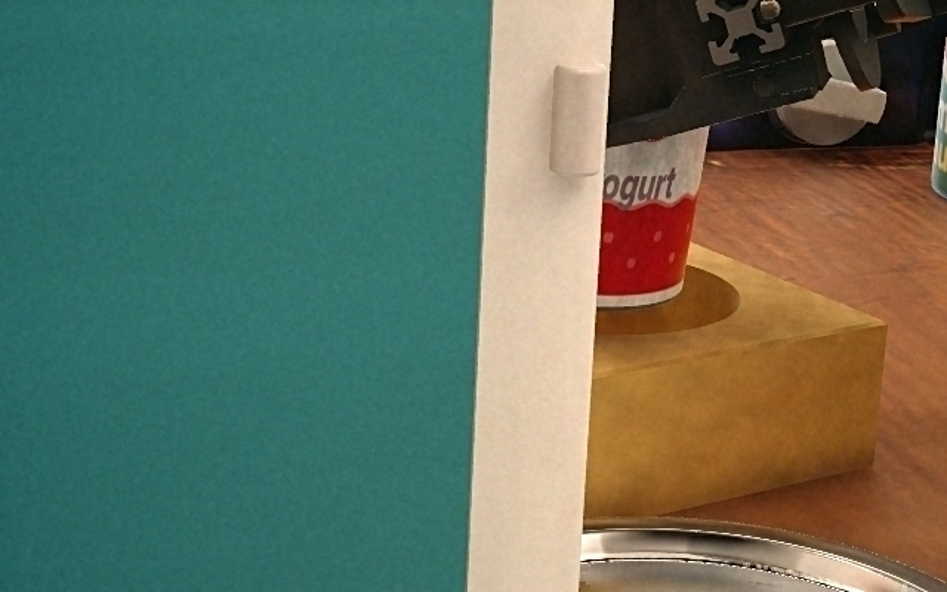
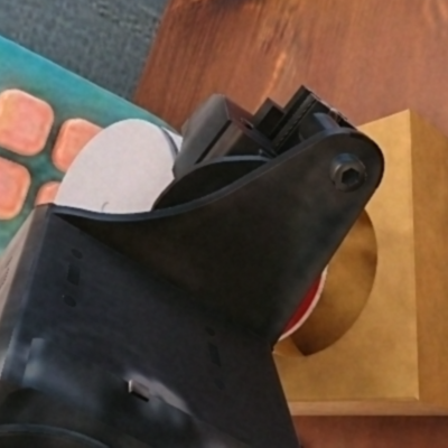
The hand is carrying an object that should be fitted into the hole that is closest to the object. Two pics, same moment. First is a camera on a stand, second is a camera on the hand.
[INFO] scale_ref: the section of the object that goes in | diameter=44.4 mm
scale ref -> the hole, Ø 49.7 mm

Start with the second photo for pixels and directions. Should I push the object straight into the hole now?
No. Swing the object's rear end 4.7° farther from the camera, pivoting on its leading end. Shift the object 4 mm up in the image and 9 mm closer to the camera. Then slide it straight in.
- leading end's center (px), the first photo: [555, 273]
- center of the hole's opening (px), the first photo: [599, 289]
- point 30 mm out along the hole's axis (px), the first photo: [610, 124]
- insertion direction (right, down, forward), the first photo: [-0.04, 0.95, 0.30]
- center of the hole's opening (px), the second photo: [301, 267]
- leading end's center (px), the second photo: [265, 268]
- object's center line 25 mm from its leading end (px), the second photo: [207, 246]
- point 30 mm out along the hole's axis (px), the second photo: [227, 236]
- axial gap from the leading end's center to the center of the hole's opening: 4 mm
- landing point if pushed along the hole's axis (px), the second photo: [275, 272]
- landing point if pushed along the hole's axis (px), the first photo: [554, 297]
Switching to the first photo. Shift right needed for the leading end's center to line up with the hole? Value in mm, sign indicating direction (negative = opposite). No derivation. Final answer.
8
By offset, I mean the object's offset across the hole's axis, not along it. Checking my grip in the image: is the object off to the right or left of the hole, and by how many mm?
Left, 8 mm
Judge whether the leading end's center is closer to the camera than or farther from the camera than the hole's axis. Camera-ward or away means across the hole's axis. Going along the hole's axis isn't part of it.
closer
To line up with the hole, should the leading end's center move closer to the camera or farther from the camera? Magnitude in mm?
6 mm farther
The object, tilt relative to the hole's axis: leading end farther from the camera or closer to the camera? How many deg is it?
0.8° closer
